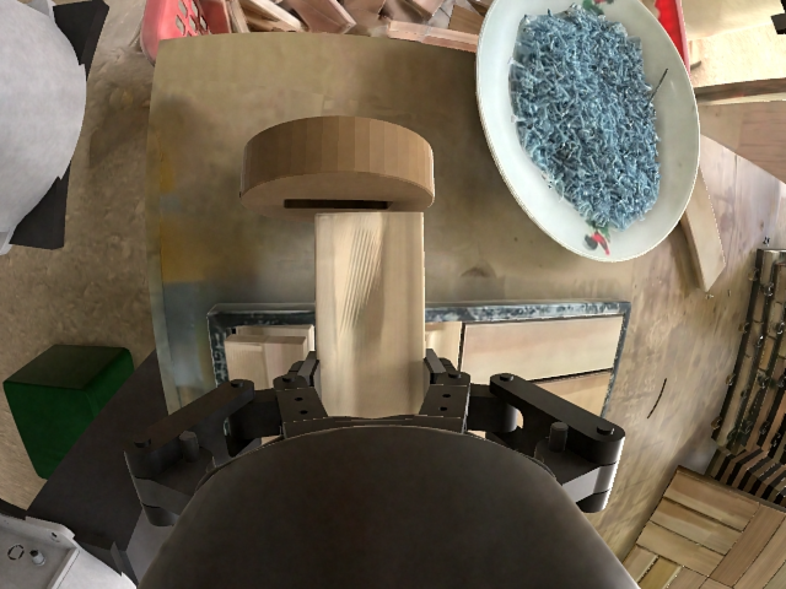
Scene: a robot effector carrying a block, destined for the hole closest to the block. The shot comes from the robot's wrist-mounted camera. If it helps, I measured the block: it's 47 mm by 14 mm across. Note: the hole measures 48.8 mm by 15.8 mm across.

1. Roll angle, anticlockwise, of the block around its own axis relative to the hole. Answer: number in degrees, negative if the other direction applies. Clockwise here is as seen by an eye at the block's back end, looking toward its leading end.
+10
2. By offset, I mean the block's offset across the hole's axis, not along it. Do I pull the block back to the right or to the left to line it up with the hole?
left
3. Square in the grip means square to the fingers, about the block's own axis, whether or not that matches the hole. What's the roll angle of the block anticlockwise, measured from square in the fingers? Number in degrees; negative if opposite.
+1
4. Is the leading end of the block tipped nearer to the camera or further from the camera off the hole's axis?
nearer
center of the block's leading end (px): (368, 214)
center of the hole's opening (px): (337, 204)
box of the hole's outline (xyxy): [281, 199, 394, 209]
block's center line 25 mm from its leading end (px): (369, 270)
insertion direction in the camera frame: [-0.02, -1.00, 0.02]
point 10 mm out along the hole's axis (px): (336, 225)
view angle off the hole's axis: 75°
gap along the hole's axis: 5 mm
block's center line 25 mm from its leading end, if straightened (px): (369, 270)
